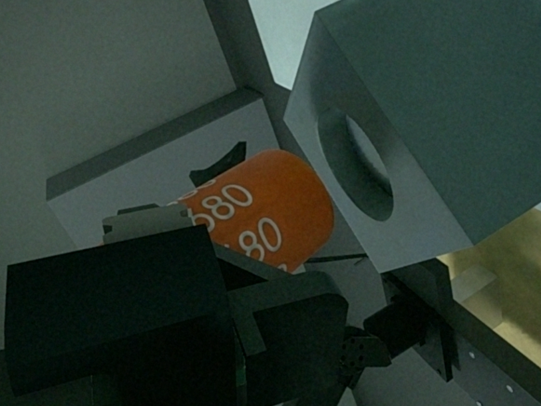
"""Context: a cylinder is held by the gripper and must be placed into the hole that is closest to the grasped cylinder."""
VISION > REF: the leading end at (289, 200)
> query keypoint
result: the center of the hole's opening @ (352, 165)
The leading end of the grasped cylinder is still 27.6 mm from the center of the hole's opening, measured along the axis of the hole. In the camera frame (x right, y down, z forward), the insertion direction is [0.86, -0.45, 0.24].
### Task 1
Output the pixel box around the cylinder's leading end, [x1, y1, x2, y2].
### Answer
[248, 148, 335, 248]

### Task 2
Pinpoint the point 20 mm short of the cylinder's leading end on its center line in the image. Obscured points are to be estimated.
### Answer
(256, 223)

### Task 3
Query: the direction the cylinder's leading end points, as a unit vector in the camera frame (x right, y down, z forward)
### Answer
[0.65, -0.40, 0.64]

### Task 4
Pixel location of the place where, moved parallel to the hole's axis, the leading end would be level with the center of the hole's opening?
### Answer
(344, 169)

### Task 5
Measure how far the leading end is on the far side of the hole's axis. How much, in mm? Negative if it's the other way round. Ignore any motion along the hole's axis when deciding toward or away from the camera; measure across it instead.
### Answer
11

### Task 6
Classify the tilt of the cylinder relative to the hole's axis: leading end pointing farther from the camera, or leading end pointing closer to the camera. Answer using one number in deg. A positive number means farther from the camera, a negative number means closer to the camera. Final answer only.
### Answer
26.3

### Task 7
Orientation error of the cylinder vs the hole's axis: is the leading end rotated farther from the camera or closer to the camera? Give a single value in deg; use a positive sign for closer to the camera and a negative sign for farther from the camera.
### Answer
-26.3
